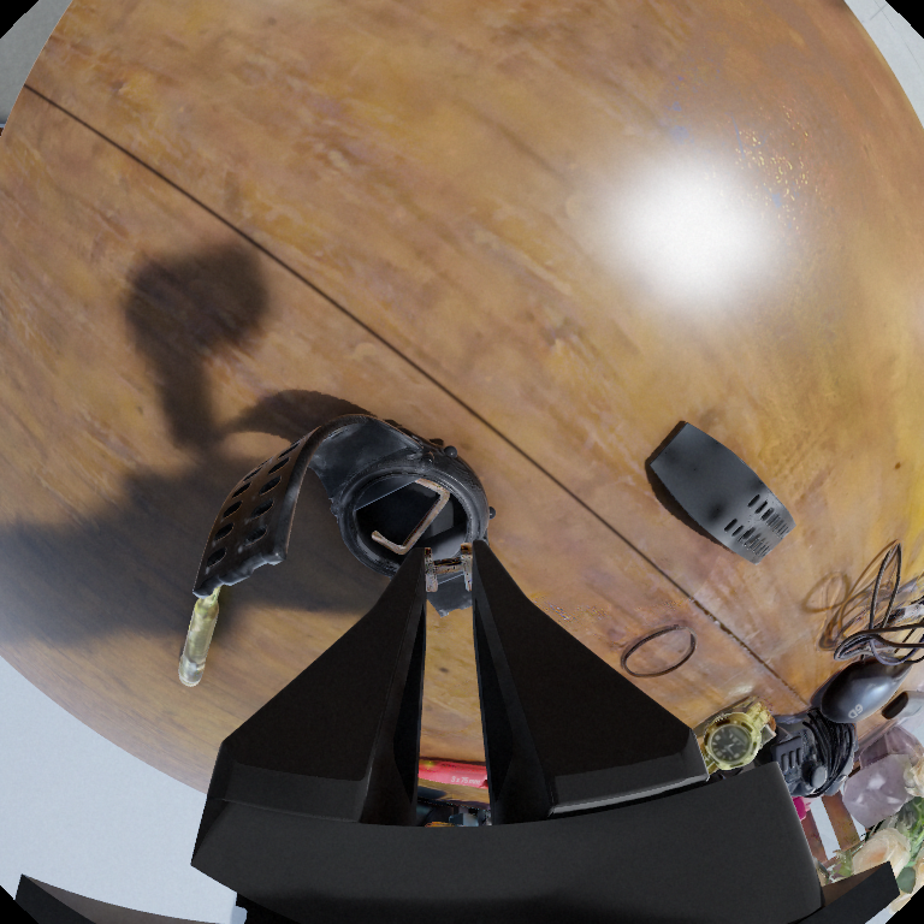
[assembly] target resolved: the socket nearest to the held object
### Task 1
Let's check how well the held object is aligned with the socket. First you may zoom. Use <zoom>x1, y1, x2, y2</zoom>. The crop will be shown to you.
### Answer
<zoom>300, 380, 620, 700</zoom>
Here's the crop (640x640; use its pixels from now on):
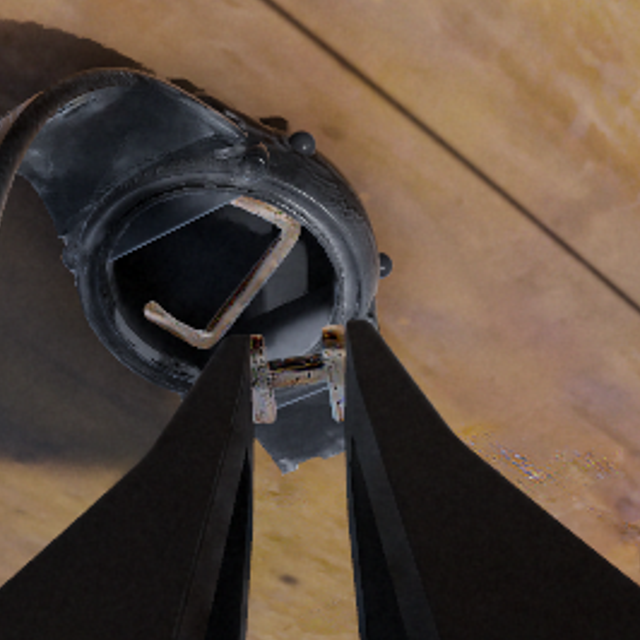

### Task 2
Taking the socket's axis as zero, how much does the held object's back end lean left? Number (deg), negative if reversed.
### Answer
-0.9

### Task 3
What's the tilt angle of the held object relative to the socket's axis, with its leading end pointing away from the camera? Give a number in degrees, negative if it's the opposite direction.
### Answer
7.5

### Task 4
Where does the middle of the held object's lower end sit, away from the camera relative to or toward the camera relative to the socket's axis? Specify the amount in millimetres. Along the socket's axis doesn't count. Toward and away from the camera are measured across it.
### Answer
toward, 1.7 mm

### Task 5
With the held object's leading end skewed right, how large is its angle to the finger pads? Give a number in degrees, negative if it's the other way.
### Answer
0.5
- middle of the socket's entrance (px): (219, 295)
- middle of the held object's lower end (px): (298, 371)
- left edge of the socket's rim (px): (103, 280)
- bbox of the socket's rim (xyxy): [104, 192, 338, 383]
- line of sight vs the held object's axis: 34.3°
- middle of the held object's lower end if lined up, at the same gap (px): (206, 369)
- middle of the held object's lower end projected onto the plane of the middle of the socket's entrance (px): (302, 296)
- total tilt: 7.6°
